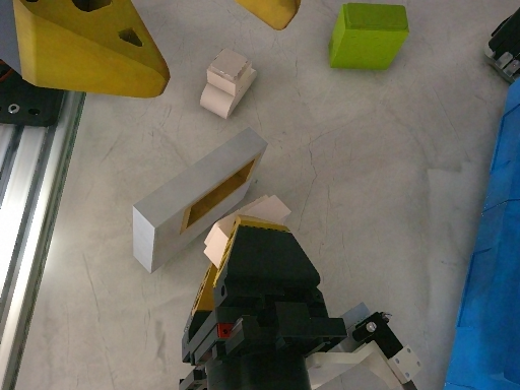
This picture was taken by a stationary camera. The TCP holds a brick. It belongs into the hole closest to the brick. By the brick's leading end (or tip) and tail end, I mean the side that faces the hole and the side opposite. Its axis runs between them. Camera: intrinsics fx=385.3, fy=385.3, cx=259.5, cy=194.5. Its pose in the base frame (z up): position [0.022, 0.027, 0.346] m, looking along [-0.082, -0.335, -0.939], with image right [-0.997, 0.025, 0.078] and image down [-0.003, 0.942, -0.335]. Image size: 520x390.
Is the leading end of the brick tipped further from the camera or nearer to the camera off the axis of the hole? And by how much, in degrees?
Further, 4°

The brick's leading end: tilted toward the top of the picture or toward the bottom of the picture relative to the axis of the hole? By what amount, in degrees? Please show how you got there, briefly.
Leading end at [236, 217]
10 mm back along its center line: [245, 226]
If it were straight, that would be at [245, 226]
The difference has a component of 0.8 px toward the bottom of the picture
At about 1.34 px/mm, that's 0.8 / 1.34 = 0.6 mm
Its tail end leans asin(0.6 / 10) = 3° that way, so its leading end points toward the top of the picture
Final answer: Up, 3°

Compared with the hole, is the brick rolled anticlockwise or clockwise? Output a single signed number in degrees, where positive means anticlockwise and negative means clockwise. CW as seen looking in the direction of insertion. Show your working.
Across its leading end, its midline runs from [208, 233] to [260, 203]
Matched to the hole, that would run from [206, 238] to [263, 198]
So it's rolled about 14° clockwise
Final answer: -14

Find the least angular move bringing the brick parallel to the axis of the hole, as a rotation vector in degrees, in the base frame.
[-2, -2, 4]

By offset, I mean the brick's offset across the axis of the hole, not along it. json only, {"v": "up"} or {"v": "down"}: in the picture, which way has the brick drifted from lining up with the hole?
{"v": "down"}

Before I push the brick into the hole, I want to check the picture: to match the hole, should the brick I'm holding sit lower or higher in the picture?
higher

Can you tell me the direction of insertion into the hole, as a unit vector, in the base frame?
[0.70, -0.71, 0.00]

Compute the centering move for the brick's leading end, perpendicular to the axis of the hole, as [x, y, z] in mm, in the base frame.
[-3.5, -3.4, 2.9]
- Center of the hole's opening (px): [221, 192]
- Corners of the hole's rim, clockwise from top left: [191, 206], [255, 158], [245, 181], [186, 228]

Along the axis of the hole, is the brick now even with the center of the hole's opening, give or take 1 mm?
No
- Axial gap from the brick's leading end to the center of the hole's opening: 21.2 mm
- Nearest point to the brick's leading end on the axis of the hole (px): [241, 211]
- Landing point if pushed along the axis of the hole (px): [216, 198]
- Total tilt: 5°
